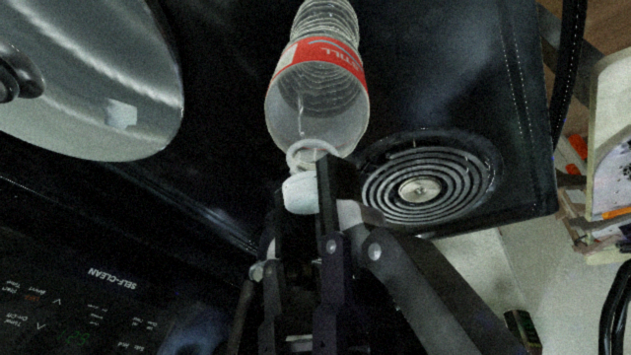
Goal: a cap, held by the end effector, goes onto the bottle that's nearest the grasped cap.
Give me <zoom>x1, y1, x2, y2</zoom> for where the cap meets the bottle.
<zoom>260, 130, 360, 230</zoom>
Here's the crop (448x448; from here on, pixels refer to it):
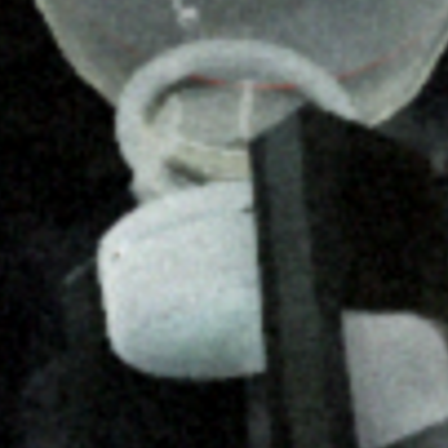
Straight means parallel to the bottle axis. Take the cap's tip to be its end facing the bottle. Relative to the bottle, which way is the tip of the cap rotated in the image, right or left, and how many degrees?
Left, 13 degrees
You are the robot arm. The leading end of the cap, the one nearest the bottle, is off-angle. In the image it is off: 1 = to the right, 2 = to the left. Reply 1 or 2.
2
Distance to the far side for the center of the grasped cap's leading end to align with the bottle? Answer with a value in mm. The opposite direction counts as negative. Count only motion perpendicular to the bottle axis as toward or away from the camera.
-1
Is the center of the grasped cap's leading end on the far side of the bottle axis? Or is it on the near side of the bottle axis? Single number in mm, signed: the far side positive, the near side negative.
1
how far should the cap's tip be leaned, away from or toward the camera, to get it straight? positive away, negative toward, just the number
+13°
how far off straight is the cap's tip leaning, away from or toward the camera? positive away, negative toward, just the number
-13°
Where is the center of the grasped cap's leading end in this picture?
[222, 240]
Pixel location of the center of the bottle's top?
[233, 201]
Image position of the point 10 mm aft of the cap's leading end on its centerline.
[234, 323]
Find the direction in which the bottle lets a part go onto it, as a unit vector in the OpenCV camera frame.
[0.08, -0.76, 0.65]
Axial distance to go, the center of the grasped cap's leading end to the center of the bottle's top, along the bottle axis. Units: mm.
5 mm
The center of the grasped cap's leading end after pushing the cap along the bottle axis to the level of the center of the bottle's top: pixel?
[226, 205]
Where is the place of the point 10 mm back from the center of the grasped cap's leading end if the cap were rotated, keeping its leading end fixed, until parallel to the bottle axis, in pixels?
[214, 313]
